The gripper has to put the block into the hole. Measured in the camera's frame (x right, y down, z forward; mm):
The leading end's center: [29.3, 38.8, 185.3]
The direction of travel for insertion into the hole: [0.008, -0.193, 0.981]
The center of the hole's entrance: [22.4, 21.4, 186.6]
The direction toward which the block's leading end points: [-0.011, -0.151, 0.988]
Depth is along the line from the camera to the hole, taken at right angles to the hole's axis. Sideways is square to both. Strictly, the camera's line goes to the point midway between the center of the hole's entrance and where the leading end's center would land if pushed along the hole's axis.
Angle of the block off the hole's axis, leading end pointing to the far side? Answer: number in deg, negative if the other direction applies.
2
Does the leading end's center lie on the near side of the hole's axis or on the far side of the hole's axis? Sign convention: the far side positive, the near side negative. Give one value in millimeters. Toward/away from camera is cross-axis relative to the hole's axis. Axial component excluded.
18.1
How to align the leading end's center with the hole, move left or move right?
Left
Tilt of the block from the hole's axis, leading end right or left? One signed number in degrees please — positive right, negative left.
-2
